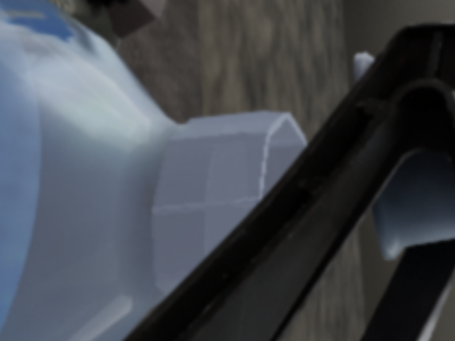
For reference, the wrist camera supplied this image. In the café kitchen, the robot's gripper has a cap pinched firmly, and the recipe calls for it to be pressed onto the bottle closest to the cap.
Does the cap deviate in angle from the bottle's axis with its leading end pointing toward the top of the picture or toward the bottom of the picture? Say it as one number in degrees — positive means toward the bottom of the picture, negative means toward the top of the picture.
4
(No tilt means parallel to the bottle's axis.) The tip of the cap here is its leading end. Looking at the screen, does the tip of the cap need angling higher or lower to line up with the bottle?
Higher
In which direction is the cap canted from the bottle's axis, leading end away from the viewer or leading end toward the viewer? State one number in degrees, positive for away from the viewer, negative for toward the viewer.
-6
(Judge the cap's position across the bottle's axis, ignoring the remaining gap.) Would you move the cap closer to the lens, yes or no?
Yes
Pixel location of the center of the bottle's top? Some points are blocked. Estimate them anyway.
[291, 200]
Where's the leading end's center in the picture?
[371, 153]
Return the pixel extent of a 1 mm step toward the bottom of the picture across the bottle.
6.6
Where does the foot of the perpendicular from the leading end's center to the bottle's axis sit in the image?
[365, 193]
